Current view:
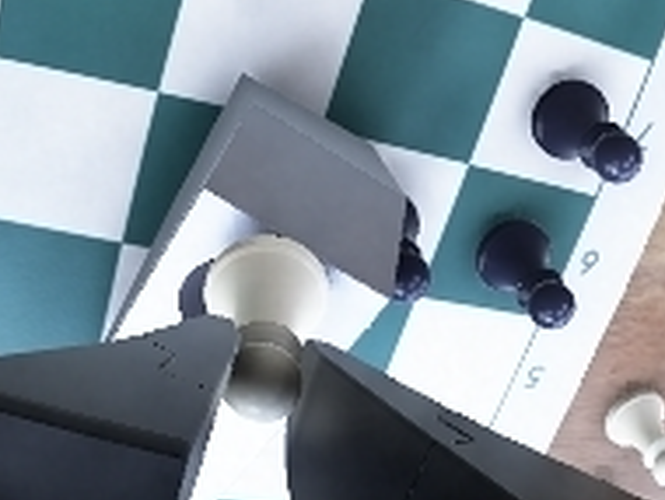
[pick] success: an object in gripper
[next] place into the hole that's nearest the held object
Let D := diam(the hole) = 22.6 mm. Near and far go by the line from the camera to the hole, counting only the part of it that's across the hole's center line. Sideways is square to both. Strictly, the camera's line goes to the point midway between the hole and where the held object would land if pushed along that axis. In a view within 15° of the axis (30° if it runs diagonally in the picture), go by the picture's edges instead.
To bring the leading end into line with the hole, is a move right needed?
no

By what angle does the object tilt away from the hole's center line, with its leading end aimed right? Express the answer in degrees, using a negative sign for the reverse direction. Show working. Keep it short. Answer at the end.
Leading end at (266, 286)
30 mm back along its center line: (260, 398)
If it were straight, that would be at (223, 404)
The difference has a component of 32.1 px right
At about 7.15 px/mm, that's 32.1 / 7.15 = 4.5 mm
Its tail end leans asin(4.5 / 30) = 9° that way, so its leading end points left
Final answer: -9

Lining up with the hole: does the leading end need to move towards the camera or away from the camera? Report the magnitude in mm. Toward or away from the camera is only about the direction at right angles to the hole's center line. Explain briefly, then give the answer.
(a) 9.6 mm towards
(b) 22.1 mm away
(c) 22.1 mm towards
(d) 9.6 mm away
Leading end at (266, 286), hole at (239, 311)
Gap along the axis ≈ 3.2 mm
Pushed straight in, it lands at (270, 276)
Its miss has a component of 44.0 px towards the camera
Scale that way ≈ 4.58 px/mm
Offset = 44.0 / 4.58 = 9.6 mm
Final answer: d

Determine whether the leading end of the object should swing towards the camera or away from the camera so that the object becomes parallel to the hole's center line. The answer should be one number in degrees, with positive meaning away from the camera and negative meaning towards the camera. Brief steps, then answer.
Leading end at (266, 286)
30 mm back along its center line: (260, 398)
If it were straight, that would be at (223, 404)
The difference has a component of 16.5 px towards the camera
At about 5.11 px/mm, that's 16.5 / 5.11 = 3.2 mm
Its tail end leans asin(3.2 / 30) = 6° that way, so its leading end points away from the camera
Final answer: -6
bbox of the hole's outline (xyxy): [178, 257, 302, 360]
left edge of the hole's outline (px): (179, 287)
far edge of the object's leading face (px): (249, 333)
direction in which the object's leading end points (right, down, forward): [-0.05, -0.46, 0.89]
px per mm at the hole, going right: 5.7
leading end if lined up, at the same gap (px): (235, 321)
